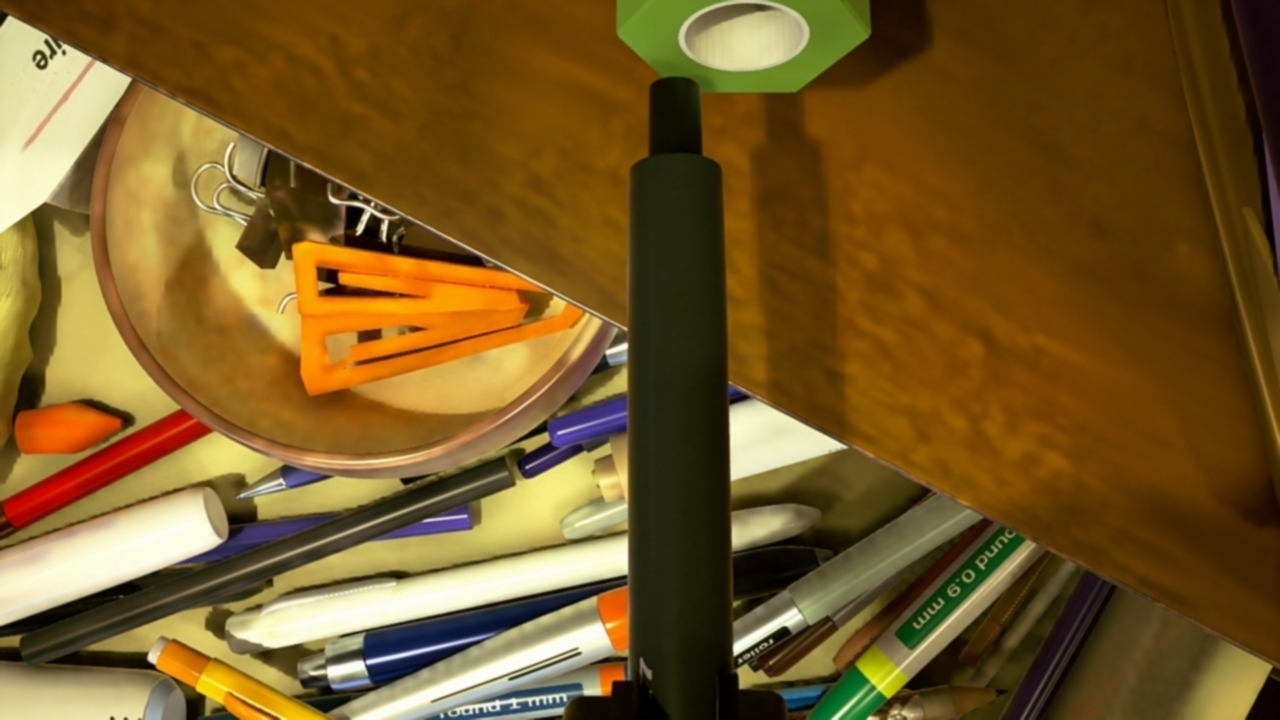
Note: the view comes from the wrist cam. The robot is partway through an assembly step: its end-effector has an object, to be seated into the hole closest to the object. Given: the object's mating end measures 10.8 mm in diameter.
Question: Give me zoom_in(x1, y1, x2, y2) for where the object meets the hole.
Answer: zoom_in(390, 0, 950, 560)
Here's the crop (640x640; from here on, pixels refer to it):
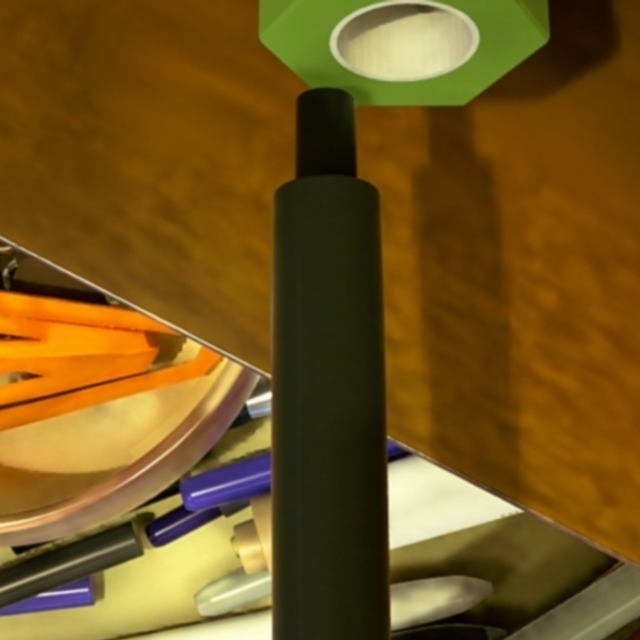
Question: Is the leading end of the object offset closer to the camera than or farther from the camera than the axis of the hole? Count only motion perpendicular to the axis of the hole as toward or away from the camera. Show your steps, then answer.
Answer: Leading end at (325, 99), hole at (404, 42)
Gap along the axis ≈ 3.2 mm
Pushed straight in, it lands at (325, 70)
Its miss has a component of 26.1 px farther from the camera
Scale that way ≈ 5.55 px/mm
Offset = 26.1 / 5.55 = 4.7 mm
Answer: farther
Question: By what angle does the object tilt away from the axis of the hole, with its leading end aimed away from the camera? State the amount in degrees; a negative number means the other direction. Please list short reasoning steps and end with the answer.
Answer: Leading end at (325, 99)
30 mm back along its center line: (328, 394)
If it were straight, that would be at (327, 385)
The difference has a component of 9.9 px farther from the camera
At about 3.74 px/mm, that's 9.9 / 3.74 = 2.6 mm
Its tail end leans asin(2.6 / 30) = 5° that way, so its leading end points closer to the camera
Answer: -5
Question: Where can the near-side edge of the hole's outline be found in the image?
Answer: (405, 3)
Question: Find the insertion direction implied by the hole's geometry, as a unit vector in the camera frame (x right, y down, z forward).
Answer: [0.00, -0.94, 0.33]
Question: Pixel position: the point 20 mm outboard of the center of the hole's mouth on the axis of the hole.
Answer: (409, 231)
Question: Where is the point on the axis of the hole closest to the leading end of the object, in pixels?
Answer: (405, 71)
